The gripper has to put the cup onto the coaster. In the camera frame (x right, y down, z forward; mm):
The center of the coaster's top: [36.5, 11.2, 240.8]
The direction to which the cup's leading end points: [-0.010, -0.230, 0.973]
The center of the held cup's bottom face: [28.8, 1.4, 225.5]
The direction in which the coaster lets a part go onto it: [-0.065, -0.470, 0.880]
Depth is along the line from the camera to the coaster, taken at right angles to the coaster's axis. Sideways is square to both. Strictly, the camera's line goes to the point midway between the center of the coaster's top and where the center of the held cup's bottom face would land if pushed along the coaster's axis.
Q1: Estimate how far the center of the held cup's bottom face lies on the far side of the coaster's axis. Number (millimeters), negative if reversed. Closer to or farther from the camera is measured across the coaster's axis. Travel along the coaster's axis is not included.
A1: -17.8
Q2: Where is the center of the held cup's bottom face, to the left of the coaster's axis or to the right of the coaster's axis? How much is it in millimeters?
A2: Left, 1.9 mm
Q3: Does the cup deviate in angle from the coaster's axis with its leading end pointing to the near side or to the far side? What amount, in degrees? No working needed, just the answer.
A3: Far side, 14.9 degrees
